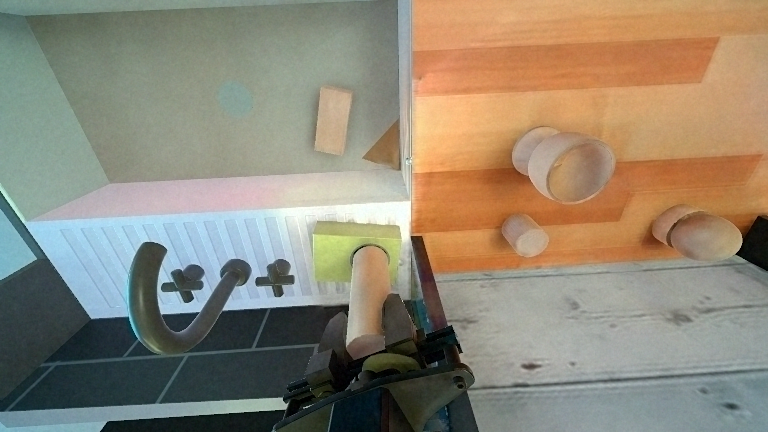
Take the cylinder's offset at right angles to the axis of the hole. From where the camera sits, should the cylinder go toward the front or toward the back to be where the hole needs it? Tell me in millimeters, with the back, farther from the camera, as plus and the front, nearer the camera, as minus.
+6.6 mm
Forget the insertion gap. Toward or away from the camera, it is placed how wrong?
Too much toward the camera
